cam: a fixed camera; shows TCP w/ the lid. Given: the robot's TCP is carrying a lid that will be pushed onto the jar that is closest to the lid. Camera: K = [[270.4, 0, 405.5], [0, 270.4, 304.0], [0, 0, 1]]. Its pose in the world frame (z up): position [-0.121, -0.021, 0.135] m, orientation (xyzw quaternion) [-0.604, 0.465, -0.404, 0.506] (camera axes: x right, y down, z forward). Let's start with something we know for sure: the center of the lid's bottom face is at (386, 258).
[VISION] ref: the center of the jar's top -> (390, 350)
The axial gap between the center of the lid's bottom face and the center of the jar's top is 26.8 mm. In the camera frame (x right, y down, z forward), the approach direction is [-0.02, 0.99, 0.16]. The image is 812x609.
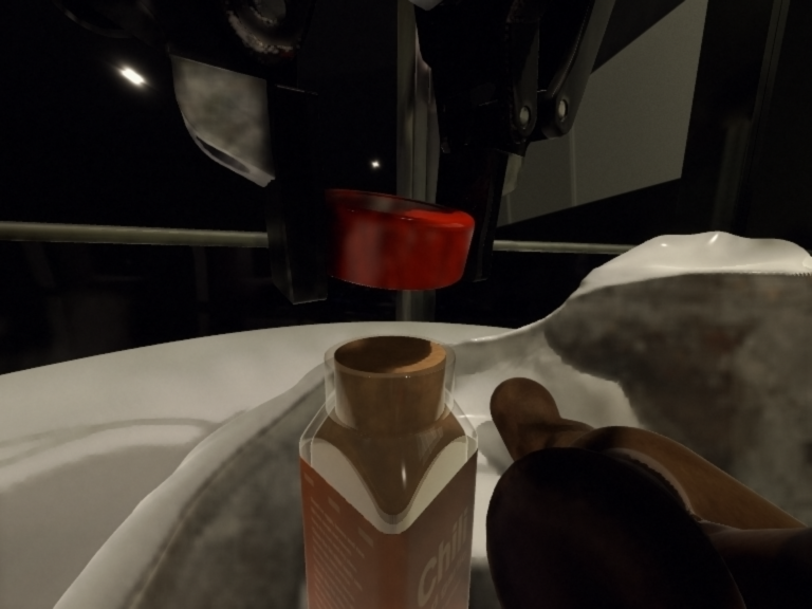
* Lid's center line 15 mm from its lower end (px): (393, 203)
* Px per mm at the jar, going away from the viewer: 1.1
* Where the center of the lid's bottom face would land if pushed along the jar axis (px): (385, 348)

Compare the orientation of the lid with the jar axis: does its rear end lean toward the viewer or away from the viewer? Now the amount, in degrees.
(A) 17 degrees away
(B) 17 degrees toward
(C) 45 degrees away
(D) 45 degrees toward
B

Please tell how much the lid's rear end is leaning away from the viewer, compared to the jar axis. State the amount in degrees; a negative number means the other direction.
-17

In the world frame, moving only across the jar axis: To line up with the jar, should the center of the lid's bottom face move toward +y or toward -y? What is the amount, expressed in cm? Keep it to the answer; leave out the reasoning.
-y, 0.18 cm

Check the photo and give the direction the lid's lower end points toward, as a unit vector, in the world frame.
[0.25, 0.20, -0.95]

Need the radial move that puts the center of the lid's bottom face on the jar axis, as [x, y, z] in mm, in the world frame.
[-0.8, -1.8, 0.0]

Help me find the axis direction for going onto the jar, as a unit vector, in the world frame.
[0.00, 0.00, -1.00]

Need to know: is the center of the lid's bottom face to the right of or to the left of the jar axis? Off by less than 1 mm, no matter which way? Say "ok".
Left

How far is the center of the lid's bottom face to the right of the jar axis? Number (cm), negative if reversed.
-0.15

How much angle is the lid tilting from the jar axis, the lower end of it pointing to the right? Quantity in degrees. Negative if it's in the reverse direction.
-7
